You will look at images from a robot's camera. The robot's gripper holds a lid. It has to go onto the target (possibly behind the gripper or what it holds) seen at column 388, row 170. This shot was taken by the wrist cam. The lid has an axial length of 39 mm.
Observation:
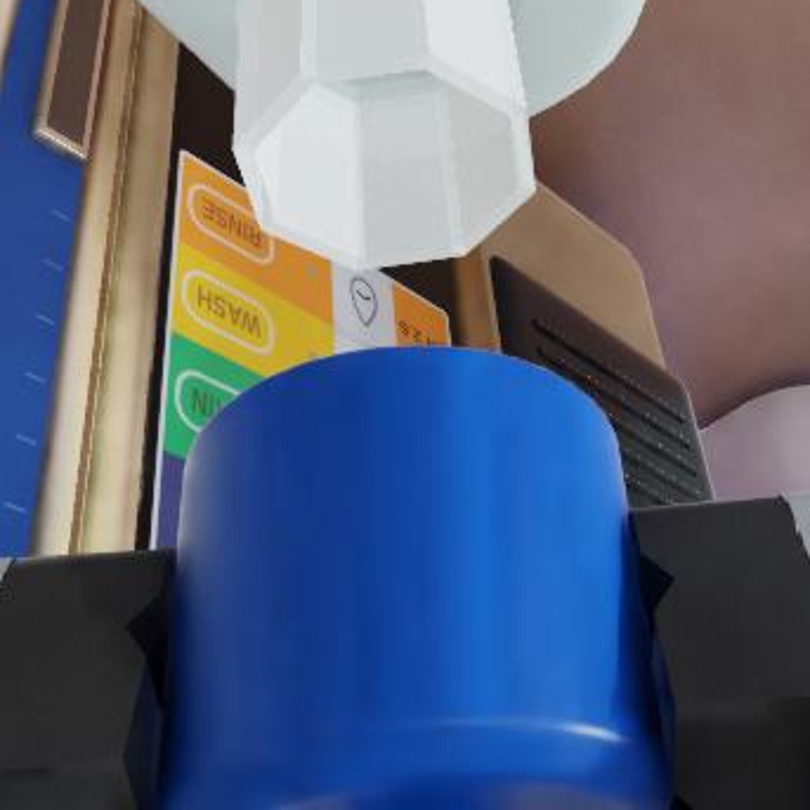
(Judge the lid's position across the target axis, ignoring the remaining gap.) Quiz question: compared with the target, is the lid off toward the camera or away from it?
Away from it
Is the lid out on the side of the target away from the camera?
Yes
